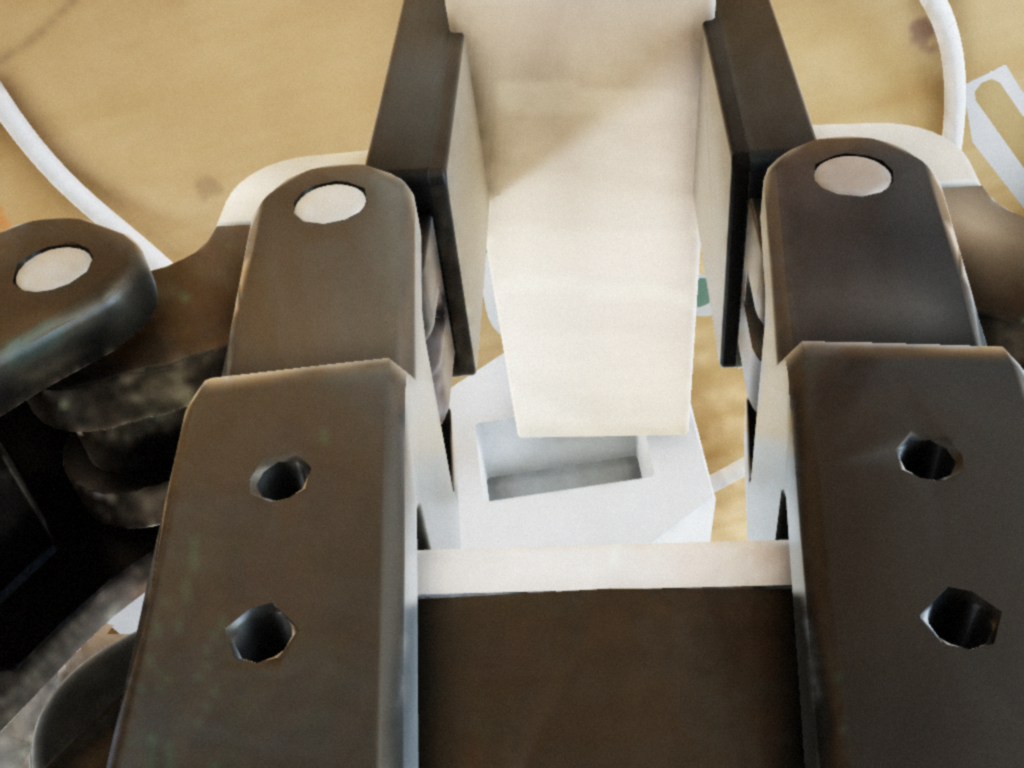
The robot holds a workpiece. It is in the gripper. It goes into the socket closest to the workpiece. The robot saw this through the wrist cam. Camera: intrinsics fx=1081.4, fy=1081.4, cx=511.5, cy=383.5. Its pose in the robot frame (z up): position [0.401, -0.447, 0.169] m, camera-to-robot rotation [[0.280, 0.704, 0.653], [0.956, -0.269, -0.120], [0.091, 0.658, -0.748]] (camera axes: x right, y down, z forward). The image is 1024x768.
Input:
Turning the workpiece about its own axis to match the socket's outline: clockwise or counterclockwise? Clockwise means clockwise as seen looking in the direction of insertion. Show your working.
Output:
Across its leading end, its midline runs from (519, 403) to (686, 400)
Matched to the socket, that would run from (520, 414) to (684, 389)
So it's rolled about 9° clockwise
So: counterclockwise
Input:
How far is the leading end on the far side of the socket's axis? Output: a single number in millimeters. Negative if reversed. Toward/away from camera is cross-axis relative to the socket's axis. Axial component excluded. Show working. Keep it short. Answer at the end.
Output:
Leading end at (602, 402), socket at (562, 449)
Gap along the axis ≈ 10.2 mm
Pushed straight in, it lands at (603, 438)
Its miss has a component of 8.2 px away from the camera
Scale that way ≈ 5.51 px/mm
Offset = 8.2 / 5.51 = 1.5 mm
So: 1.5
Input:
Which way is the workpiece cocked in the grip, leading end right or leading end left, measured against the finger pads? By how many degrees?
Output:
0°
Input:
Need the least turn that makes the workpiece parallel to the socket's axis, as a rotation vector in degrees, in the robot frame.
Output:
[0, 2, 0]
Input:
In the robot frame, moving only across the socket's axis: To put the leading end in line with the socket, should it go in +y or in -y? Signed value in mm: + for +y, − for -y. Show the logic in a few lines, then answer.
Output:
Move right ≈ -6.5 mm, along [0.19, 0.98, 0.09]
Move away from the camera ≈ -1.5 mm, along [-0.21, 0.13, -0.97]
y: -6.5 × 0.98 + -1.5 × 0.13 = -6.6 mm
So: -6.6
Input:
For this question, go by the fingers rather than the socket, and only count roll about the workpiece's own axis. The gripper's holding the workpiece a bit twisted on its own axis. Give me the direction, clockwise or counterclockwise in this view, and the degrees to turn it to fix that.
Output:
Counterclockwise, 2°
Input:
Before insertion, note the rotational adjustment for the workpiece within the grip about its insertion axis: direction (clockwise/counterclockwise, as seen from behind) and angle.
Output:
Counterclockwise, 2°
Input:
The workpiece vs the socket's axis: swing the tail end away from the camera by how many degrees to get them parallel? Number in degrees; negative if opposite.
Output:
-2
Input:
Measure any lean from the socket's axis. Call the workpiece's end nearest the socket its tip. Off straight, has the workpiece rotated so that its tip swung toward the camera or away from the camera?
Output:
Toward the camera
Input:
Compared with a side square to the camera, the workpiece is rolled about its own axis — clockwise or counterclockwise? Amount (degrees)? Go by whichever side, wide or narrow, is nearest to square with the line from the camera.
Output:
clockwise, 2°
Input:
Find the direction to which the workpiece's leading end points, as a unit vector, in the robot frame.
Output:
[0.96, -0.16, -0.21]
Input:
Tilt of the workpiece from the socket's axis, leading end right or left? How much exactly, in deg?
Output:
0°
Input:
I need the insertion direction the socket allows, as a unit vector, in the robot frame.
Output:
[0.96, -0.17, -0.24]
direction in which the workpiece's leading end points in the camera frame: [0.10, 0.58, 0.81]
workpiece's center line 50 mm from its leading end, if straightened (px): (592, 151)
